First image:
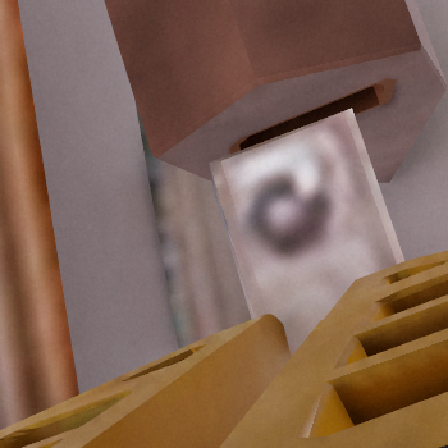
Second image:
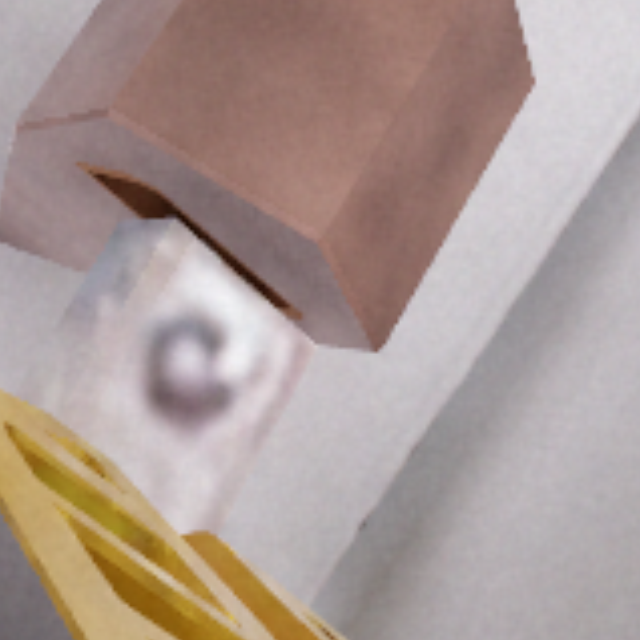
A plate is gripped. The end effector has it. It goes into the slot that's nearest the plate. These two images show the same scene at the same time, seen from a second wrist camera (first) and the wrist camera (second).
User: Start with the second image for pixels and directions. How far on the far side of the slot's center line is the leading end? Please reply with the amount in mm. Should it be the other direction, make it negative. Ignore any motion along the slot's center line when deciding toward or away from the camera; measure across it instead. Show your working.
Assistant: The second image: leading end at (229,275), slot at (191,241)
The first image: leading end at (276,140), slot at (308,122)
Let g be the gap along the axis, d the offset away from the second image's camera, and s the offset to the right in the second image
s ≈ 3.7 mm
In the second image it looks 0.6 mm out along the axis: 0.96 g + 0.29 d - 0.01 s = 0.6
In the first image it looks -3.6 mm across the axis (right is positive): 0.61 d + 0.79 s = -3.6
Solving: g = 3.9 mm, d = -10.7 mm
Final answer: -10.7
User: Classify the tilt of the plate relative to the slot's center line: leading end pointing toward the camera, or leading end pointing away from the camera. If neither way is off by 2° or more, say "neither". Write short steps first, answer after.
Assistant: Leading end at (229,275)
10 mm back along its center line: (161,395)
If it were straight, that would be at (156,394)
The difference has a component of 1.9 px toward the camera
At about 2.77 px/mm, that's 1.9 / 2.77 = 0.7 mm
Its rear end leans asin(0.7 / 10) = 4° that way, so its leading end points away from the camera
Final answer: away
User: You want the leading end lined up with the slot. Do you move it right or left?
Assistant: left
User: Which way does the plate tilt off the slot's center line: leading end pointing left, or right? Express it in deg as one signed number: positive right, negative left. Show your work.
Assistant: Leading end at (229,275)
10 mm back along its center line: (161,395)
If it were straight, that would be at (156,394)
The difference has a component of 5.4 px right
At about 14.67 px/mm, that's 5.4 / 14.67 = 0.4 mm
Its rear end leans asin(0.4 / 10) = 2° that way, so its leading end points left
Final answer: -2
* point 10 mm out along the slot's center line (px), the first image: (338,208)
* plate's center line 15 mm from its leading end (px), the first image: (322,285)
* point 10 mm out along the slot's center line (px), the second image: (125,346)
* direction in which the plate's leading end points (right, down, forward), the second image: [0.48, -0.82, 0.31]
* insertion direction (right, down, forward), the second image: [0.52, -0.82, 0.24]
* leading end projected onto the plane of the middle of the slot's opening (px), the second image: (257,230)
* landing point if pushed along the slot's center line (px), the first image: (263,104)
